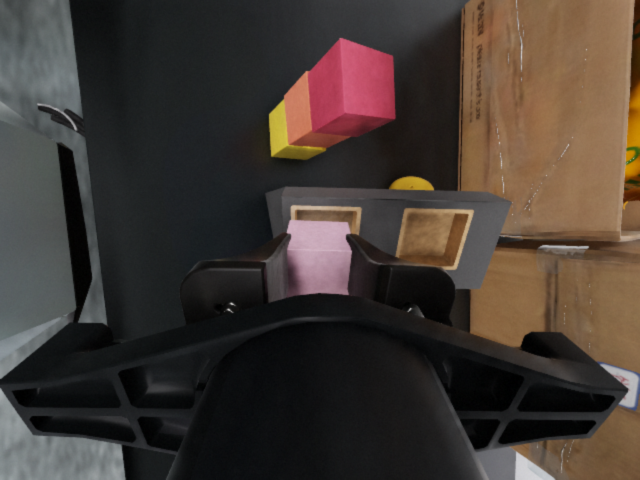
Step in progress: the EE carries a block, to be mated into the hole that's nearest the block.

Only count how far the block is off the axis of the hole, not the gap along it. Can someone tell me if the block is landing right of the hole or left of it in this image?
It's landing left of it.
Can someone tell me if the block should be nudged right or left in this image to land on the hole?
It should be nudged right.
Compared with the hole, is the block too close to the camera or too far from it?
Too far
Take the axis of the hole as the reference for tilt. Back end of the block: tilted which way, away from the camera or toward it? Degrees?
Away from the camera, 4.4°
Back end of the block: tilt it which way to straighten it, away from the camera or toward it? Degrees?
Toward the camera, 4.4°
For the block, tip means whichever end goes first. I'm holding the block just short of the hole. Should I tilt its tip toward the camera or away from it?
Away from the camera.
